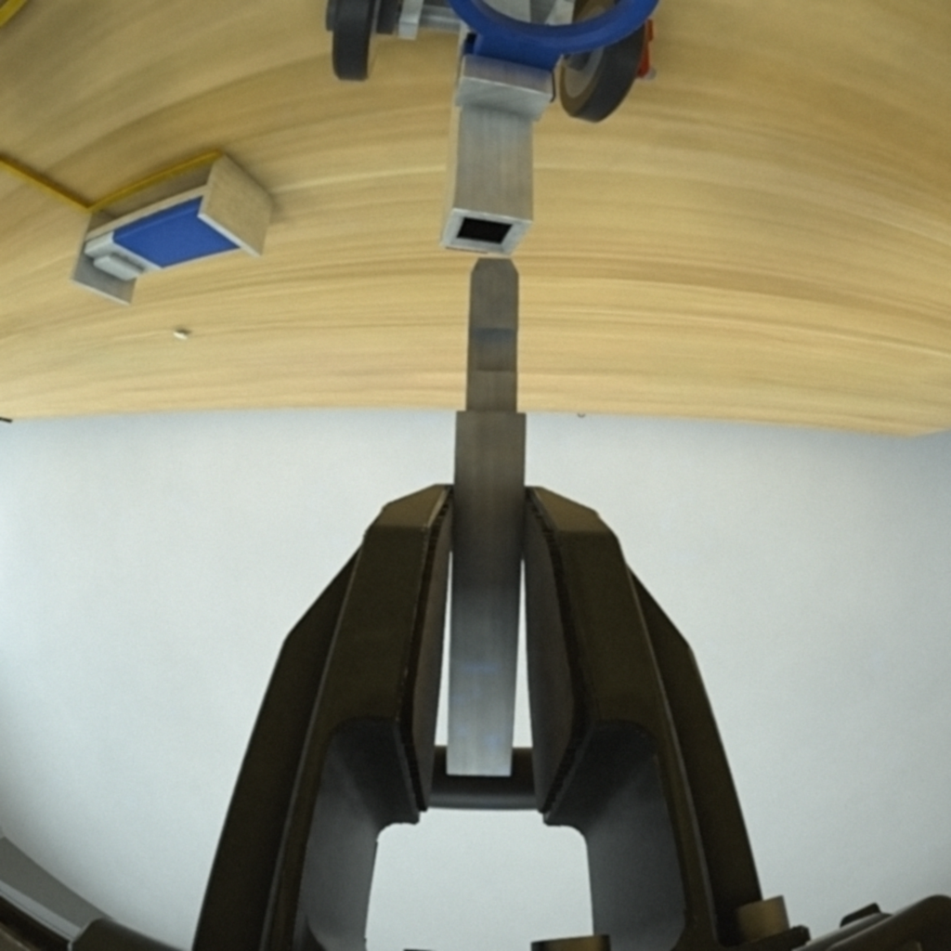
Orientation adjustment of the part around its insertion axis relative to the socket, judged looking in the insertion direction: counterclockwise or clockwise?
clockwise

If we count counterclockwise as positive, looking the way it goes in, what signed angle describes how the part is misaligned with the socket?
13°

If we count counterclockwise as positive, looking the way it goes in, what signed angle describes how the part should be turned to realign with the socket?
-13°

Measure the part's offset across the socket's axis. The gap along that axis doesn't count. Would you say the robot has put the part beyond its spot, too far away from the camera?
Yes

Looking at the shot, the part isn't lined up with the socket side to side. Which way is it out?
Right
